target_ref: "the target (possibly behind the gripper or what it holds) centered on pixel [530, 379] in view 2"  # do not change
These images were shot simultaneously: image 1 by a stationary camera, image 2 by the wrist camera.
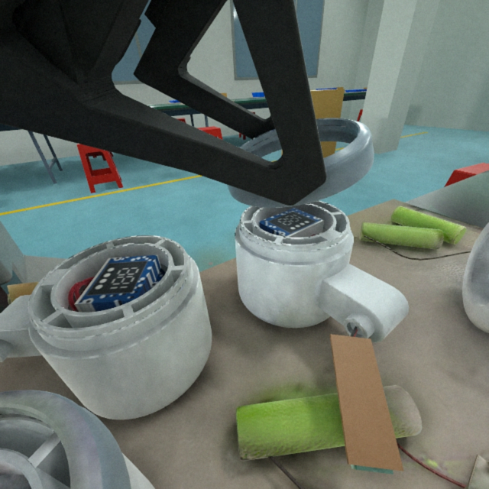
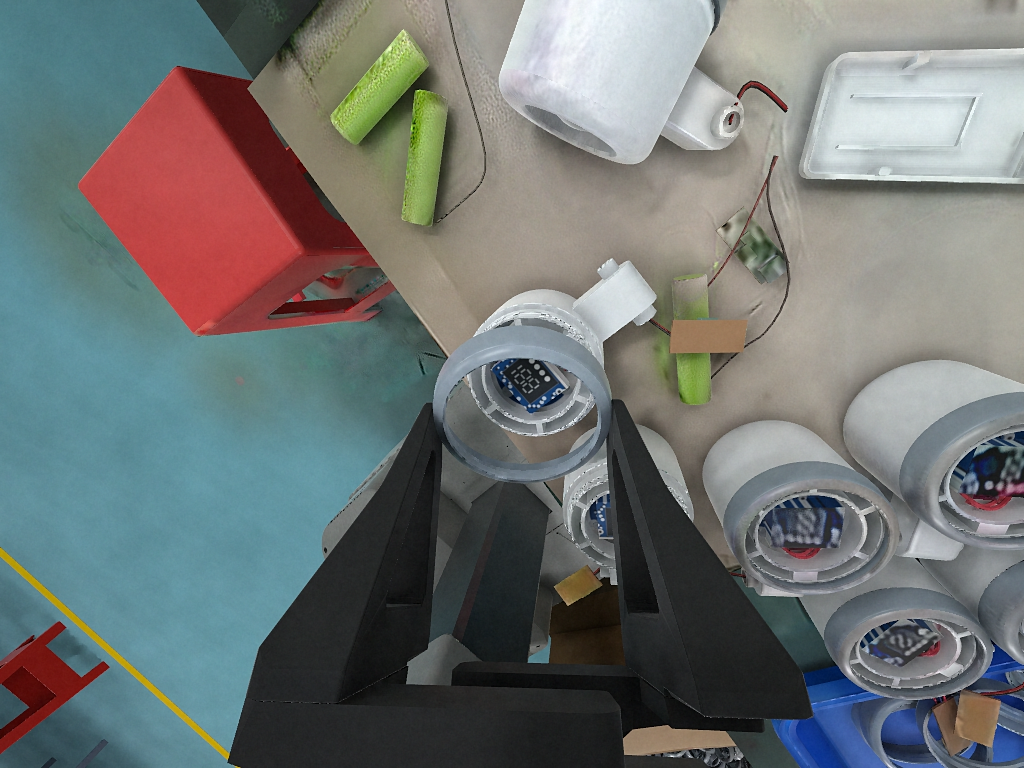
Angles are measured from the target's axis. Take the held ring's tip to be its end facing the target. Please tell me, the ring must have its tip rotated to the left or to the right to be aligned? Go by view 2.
To the right.

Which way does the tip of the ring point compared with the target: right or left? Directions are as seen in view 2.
Left

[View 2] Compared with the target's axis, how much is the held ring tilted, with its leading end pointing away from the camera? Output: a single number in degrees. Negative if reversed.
-10.0

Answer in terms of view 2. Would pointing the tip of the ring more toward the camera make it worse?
Yes

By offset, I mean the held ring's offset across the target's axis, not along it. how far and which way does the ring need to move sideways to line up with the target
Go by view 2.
0.7 mm left
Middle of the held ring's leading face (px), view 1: (294, 168)
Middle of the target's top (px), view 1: (292, 216)
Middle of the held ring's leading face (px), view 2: (522, 404)
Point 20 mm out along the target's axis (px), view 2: (522, 398)
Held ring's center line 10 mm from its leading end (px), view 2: (521, 422)
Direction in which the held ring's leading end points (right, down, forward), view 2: [0.05, -0.56, 0.83]
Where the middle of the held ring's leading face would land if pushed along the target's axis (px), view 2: (531, 381)
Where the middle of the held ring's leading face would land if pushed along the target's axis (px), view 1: (291, 217)
